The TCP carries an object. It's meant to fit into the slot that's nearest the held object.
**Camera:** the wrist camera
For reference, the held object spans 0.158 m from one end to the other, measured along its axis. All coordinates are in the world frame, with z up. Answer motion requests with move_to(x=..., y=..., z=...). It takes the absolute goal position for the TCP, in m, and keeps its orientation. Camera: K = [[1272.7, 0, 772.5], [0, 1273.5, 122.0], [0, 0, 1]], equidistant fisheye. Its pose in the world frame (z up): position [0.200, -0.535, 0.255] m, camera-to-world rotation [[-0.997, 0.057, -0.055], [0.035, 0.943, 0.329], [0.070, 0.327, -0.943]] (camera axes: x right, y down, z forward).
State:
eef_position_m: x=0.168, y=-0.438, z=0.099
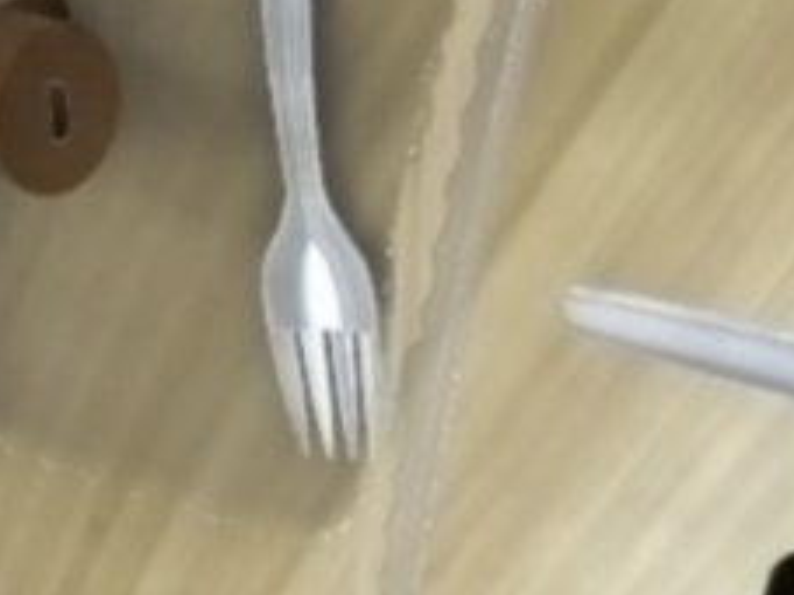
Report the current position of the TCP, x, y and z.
x=0.168, y=-0.438, z=0.099
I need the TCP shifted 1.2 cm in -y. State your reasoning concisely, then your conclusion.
Now at x=0.168, y=-0.438, z=0.099
Move by x=0.000, y=-0.012, z=0.000
x: 0.168 + 0.000 = 0.168
y: -0.438 - 0.012 = -0.450
z: 0.099 + 0.000 = 0.099
Answer: move_to(x=0.168, y=-0.450, z=0.099)
